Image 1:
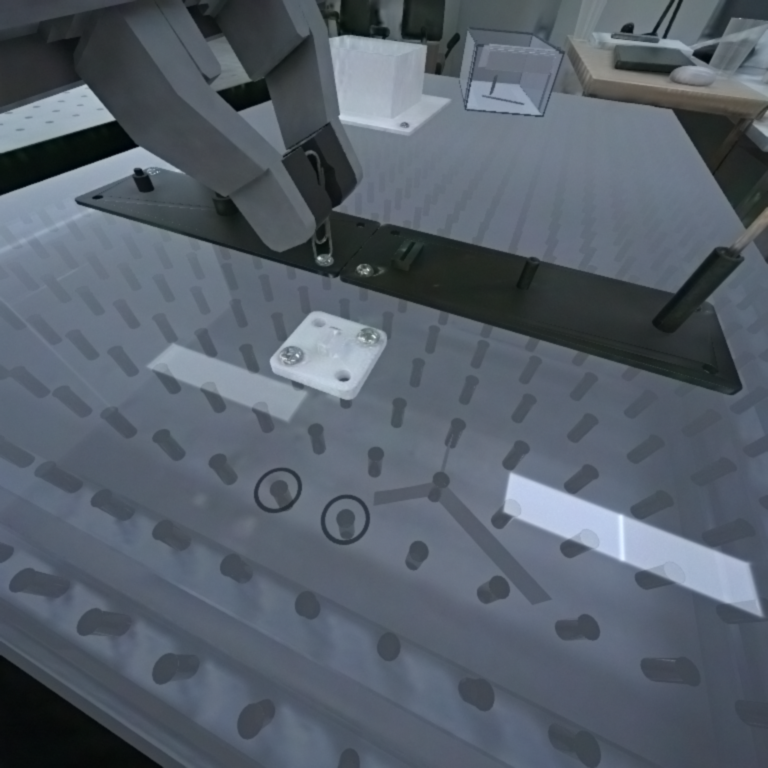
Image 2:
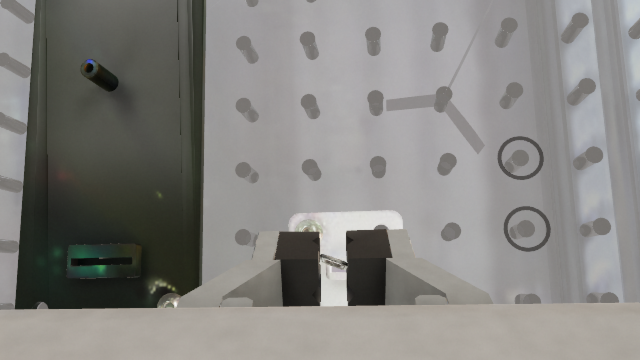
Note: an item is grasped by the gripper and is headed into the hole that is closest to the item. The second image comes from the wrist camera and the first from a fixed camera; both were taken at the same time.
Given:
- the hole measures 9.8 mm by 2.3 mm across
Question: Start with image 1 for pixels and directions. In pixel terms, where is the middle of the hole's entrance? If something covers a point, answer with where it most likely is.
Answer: [330, 336]
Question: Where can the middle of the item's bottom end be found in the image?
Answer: [324, 262]
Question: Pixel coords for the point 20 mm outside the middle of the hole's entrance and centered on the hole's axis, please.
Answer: [326, 298]
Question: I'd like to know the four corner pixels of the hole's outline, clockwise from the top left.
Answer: [333, 328], [337, 330], [327, 344], [322, 343]
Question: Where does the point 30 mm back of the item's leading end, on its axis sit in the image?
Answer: [312, 169]
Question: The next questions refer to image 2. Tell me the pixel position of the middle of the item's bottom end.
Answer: [333, 264]
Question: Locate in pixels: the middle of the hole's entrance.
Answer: [344, 268]
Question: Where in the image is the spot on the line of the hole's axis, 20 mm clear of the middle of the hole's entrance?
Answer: [339, 267]
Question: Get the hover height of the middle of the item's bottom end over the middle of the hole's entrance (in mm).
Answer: 34.8 mm
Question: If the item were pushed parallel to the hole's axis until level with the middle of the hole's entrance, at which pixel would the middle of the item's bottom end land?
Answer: [342, 267]
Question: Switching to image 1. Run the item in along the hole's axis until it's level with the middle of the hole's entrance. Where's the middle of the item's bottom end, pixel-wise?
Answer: [331, 336]
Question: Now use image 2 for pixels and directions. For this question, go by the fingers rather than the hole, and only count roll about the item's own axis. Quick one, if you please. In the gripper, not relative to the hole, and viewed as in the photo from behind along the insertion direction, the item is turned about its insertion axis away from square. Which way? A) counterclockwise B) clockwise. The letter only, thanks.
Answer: B
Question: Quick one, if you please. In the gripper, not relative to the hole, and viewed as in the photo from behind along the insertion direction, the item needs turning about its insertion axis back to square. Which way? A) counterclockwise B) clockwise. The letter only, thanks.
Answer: A
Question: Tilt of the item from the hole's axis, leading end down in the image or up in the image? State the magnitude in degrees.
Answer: Down, 1 degree
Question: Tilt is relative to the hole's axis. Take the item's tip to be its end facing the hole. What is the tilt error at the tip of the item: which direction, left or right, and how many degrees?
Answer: Left, 5°
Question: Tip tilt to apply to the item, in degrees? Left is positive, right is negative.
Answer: -5°
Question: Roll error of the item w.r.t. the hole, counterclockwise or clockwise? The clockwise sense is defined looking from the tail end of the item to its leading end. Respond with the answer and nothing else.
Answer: Clockwise
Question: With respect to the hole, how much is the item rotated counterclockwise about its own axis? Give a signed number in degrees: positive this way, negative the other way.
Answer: -21
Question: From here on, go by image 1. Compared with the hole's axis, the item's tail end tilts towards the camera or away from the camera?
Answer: Towards
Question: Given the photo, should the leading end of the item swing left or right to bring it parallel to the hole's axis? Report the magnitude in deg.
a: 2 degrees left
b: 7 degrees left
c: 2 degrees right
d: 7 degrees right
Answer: a
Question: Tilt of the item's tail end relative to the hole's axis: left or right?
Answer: Left
